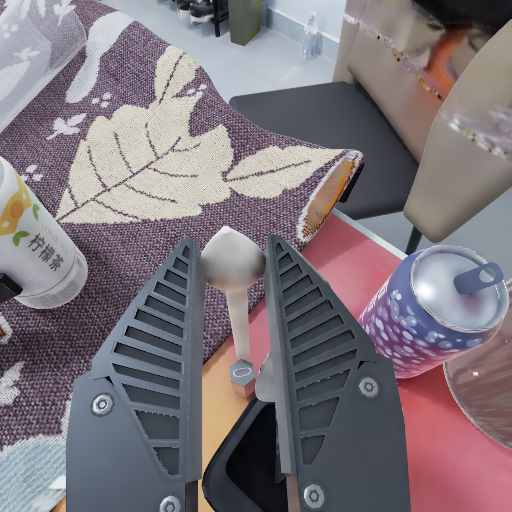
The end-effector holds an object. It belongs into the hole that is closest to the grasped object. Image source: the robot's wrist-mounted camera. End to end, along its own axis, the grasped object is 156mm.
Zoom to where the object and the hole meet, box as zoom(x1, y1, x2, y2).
zoom(190, 320, 290, 420)
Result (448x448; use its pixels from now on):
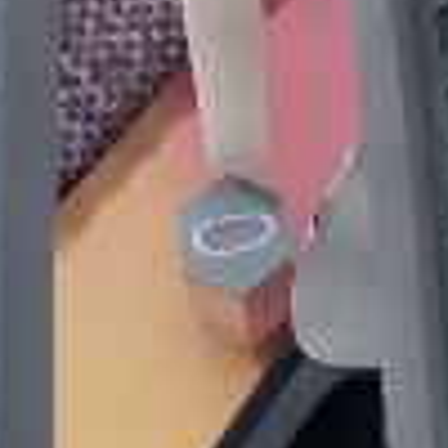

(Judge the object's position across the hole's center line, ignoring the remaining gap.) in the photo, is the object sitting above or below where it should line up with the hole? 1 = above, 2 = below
1
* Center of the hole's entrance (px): (234, 233)
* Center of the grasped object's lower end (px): (239, 163)
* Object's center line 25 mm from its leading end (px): (234, 119)
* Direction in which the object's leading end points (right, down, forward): [0.00, 0.48, 0.88]
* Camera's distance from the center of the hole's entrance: 24.7 cm

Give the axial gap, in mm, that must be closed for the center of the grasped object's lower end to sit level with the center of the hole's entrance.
Hard to tell when looking along the axis: about 0 to 19 mm. A side view would settle it.
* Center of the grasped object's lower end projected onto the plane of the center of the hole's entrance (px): (240, 169)
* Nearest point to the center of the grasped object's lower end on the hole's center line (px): (233, 228)
